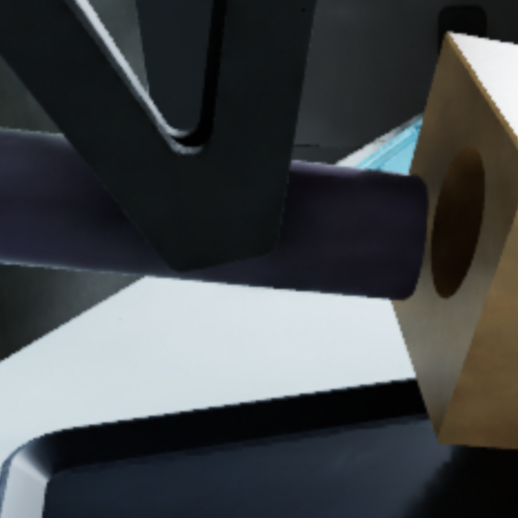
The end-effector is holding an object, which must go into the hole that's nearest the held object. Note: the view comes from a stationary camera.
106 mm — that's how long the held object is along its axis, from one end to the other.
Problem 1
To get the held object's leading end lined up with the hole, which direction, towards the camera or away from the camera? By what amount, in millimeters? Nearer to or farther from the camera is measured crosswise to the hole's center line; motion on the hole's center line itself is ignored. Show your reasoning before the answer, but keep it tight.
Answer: Leading end at [416, 240], hole at [456, 224]
Gap along the axis ≈ 4.6 mm
Pushed straight in, it lands at [446, 244]
Its miss has a component of 6.7 px away from the camera
Scale that way ≈ 2.29 px/mm
Offset = 6.7 / 2.29 = 2.9 mm
=> Towards, 2.9 mm

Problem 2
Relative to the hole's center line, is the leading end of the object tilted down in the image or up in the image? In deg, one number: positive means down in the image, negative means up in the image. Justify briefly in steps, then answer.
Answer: Leading end at [416, 240]
50 mm back along its center line: [58, 205]
If it were straight, that would be at [52, 193]
The difference has a component of 12.9 px down in the image
At about 7.79 px/mm, that's 12.9 / 7.79 = 1.7 mm
Its rear end leans asin(1.7 / 50) = 2° that way, so its leading end points up in the image
=> -2

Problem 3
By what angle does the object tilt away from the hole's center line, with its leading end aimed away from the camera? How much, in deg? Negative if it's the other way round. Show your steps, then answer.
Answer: If it were straight, the object would be seen about 73° from end-on
It's seen about 80° from end-on
Its rear end leans 80 - 73 = 7° away from the camera, so its leading end points towards the camera
=> -7

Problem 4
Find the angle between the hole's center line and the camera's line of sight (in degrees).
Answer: 71°

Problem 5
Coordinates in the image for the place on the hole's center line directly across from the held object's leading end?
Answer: [425, 220]
